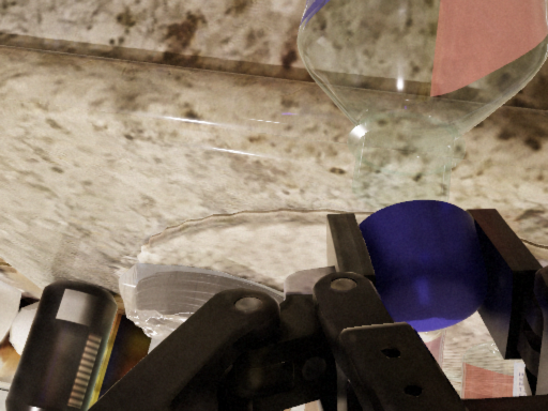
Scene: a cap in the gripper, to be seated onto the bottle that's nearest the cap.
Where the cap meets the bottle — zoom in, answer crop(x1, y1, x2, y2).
crop(260, 140, 500, 380)
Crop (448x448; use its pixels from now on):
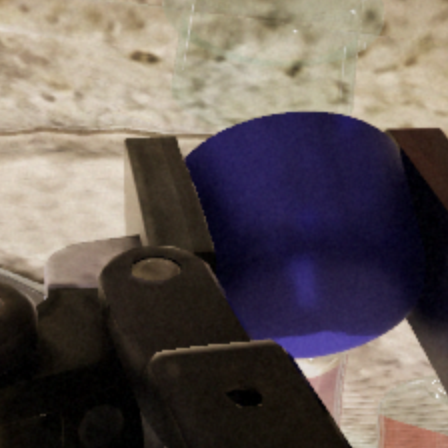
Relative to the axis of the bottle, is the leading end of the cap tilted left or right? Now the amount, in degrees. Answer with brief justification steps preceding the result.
Leading end at [284, 183]
20 mm back along its center line: [309, 311]
If it were straight, that would be at [268, 326]
The difference has a component of 37.8 px right
At about 8.08 px/mm, that's 37.8 / 8.08 = 4.7 mm
Its back end leans asin(4.7 / 20) = 14° that way, so its leading end points left
Answer: 14 degrees left
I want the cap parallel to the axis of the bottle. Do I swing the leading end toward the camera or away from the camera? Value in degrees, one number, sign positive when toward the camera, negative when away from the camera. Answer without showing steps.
15
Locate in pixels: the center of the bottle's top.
[260, 99]
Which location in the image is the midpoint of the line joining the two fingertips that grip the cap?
[276, 195]
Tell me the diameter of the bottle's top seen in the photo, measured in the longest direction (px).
185
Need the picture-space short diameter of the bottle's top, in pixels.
80
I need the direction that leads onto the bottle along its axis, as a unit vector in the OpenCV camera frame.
[0.19, -0.90, 0.40]
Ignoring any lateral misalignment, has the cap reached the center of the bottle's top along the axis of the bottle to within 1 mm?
No
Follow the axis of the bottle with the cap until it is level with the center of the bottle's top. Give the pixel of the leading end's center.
[293, 100]
